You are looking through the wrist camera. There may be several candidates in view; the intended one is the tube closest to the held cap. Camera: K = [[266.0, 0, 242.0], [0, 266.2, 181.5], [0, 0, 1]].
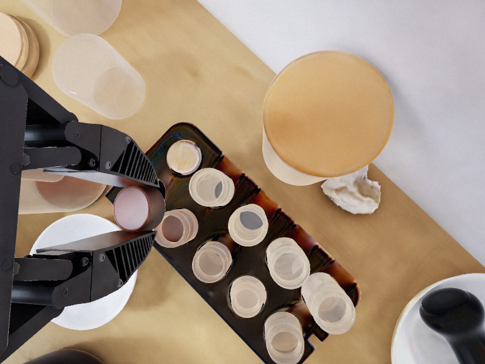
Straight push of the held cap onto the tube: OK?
No. Swing the held cap's back end 3° down in the image and 15° toward the camera, pivoting on its leading end. Shift the held cap 18 mm down in the image and 8 mm toward the camera. Then push it straight on.
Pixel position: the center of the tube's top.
x=168, y=229
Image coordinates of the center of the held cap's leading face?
x=146, y=208
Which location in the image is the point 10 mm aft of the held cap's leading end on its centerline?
x=136, y=208
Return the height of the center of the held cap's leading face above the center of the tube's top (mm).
15
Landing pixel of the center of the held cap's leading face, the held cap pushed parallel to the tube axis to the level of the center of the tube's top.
x=155, y=207
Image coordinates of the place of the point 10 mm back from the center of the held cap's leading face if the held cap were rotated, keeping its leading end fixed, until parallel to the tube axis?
x=140, y=208
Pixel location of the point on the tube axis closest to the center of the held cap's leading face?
x=161, y=232
